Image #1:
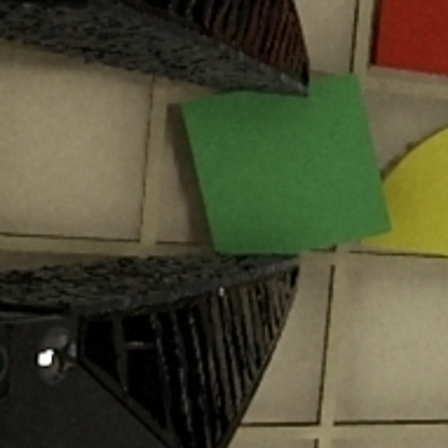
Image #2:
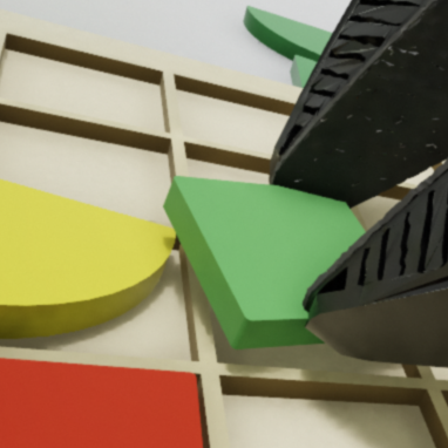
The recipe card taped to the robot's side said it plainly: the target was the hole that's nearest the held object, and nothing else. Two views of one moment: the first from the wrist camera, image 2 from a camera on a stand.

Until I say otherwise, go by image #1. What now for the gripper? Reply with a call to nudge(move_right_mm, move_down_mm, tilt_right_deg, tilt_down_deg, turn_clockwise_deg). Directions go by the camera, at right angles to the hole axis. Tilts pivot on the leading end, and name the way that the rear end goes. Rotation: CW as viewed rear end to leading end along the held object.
nudge(-4.2, -0.8, 4, 6, 17)

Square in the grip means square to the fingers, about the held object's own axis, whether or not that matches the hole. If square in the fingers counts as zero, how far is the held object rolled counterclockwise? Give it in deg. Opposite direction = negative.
+15
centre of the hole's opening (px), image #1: (256, 163)
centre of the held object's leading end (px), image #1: (288, 169)
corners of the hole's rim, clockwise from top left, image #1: (169, 65), (353, 87), (336, 253), (153, 244)
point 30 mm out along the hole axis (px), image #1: (284, 181)
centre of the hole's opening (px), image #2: (306, 304)
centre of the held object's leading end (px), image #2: (286, 272)
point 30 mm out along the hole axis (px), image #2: (375, 114)
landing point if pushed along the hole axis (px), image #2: (276, 300)
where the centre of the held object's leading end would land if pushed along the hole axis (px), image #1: (283, 166)

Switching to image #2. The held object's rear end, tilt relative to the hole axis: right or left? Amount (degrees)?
right, 7 degrees

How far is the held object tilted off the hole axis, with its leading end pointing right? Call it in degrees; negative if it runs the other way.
-7
